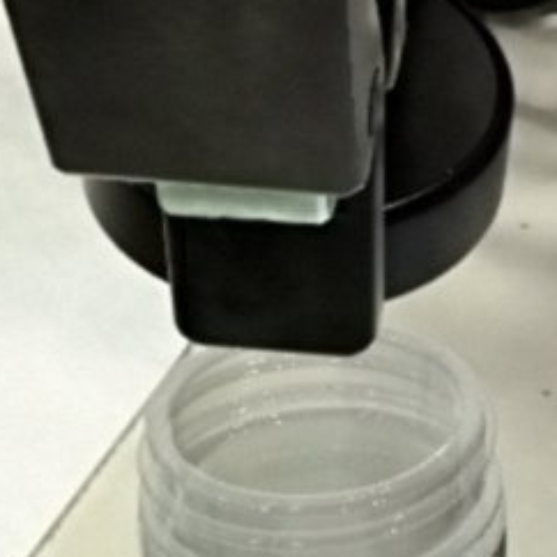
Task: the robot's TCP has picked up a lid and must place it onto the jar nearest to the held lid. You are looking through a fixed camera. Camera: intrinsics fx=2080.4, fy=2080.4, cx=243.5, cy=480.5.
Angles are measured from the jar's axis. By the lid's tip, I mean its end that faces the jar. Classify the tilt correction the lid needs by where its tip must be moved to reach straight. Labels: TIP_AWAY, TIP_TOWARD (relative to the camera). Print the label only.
TIP_TOWARD

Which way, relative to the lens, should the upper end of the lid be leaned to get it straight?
Away from the lens

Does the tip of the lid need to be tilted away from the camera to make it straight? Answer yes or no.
no

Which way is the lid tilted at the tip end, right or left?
Left

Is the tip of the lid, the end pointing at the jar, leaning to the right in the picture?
No

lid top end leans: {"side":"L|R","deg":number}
{"side":"R","deg":5}

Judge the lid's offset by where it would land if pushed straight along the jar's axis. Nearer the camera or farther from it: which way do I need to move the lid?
Nearer the camera.

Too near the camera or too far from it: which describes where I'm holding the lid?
Too far from it.
